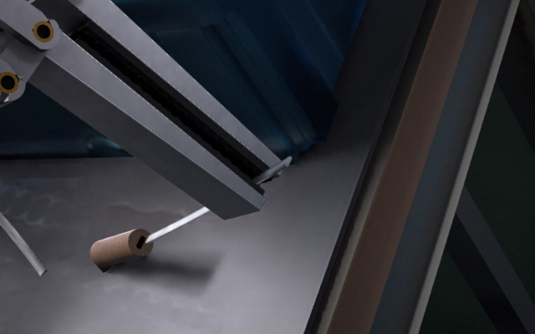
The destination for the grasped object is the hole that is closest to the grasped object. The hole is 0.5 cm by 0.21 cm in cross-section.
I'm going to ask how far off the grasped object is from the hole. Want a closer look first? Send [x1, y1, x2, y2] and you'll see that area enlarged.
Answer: [100, 190, 200, 290]
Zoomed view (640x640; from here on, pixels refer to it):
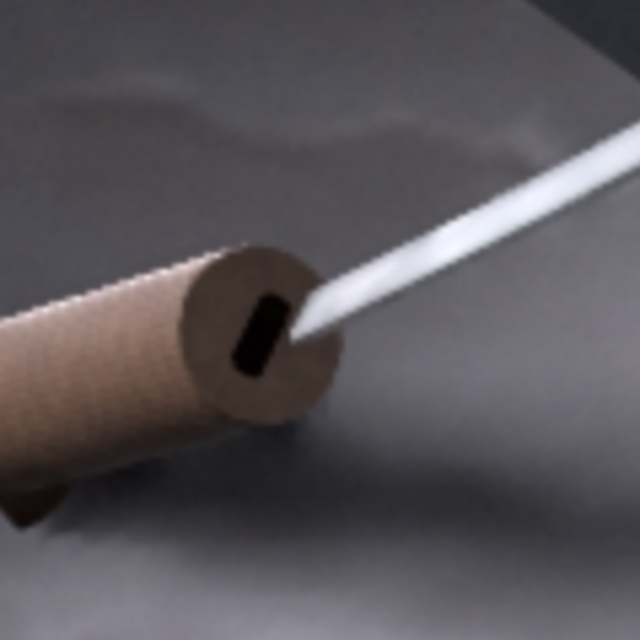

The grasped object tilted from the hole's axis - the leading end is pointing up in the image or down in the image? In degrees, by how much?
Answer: down, 5°

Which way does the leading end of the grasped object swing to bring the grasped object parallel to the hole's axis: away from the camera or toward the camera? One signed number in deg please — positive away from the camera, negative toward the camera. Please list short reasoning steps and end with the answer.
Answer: If it were straight, the grasped object would be seen about 26° from end-on
It's seen about 22° from end-on
Its back end leans 26 - 22 = 4° toward the camera, so its leading end points away from the camera
Final answer: -4

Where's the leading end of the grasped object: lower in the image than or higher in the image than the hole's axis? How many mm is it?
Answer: higher, 0.2 mm

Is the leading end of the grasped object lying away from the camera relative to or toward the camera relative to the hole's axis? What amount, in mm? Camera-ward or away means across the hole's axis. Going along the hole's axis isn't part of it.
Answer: away, 1.8 mm

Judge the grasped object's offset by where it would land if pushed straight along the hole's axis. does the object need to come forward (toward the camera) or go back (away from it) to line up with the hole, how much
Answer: forward, 1.8 mm

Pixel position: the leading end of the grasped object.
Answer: (307, 317)

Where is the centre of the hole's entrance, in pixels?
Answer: (261, 334)

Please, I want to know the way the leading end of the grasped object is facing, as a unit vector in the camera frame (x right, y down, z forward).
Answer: [-0.41, 0.23, 0.88]

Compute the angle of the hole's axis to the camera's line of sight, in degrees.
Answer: 26°

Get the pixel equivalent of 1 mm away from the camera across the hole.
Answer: 16.1

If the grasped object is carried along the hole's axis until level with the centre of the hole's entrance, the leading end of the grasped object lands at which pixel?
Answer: (288, 323)

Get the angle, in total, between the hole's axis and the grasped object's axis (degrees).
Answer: 6°
